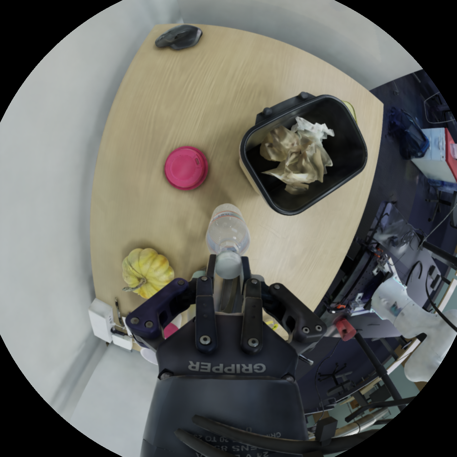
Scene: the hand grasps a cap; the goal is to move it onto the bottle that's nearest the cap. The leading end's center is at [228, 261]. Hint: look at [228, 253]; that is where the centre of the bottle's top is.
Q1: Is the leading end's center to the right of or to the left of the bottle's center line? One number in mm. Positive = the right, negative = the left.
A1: -0.9
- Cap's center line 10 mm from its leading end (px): [228, 267]
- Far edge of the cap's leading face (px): [229, 272]
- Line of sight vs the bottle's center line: 24.9 deg
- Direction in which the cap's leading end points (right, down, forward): [0.00, -0.40, 0.92]
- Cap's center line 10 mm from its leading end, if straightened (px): [228, 266]
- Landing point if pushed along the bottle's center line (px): [228, 252]
